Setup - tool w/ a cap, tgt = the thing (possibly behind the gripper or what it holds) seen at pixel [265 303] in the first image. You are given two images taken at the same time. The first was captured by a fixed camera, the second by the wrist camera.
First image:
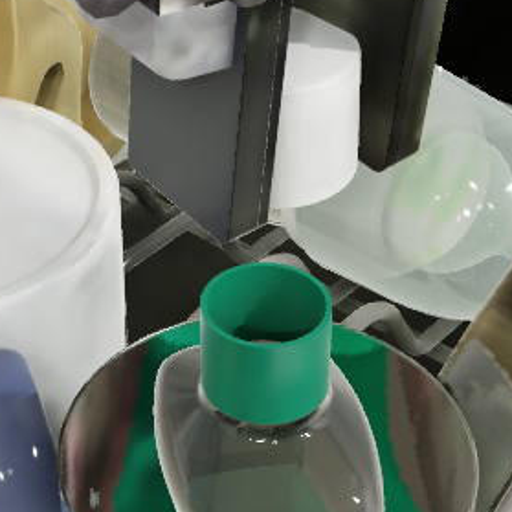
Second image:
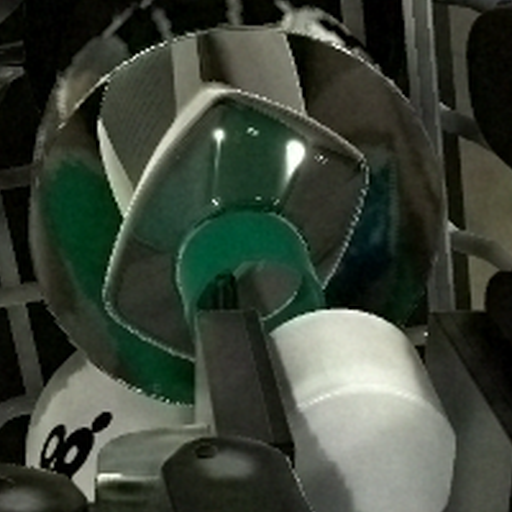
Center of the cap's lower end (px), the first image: (271, 160)
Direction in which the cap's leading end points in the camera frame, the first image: [0.06, 0.84, 0.53]
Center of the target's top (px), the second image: (257, 318)
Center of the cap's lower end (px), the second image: (330, 392)
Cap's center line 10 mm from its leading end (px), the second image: (345, 437)
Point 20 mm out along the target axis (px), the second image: (276, 387)
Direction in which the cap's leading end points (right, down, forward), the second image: [-0.05, -0.44, 0.89]
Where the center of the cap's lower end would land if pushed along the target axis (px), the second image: (292, 281)
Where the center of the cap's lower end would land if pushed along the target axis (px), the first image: (267, 335)
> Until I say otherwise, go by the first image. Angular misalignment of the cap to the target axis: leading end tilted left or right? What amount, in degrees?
1° right
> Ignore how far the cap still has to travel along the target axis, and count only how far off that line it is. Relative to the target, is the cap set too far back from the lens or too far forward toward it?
Too far forward toward the lens, 7.4 mm.
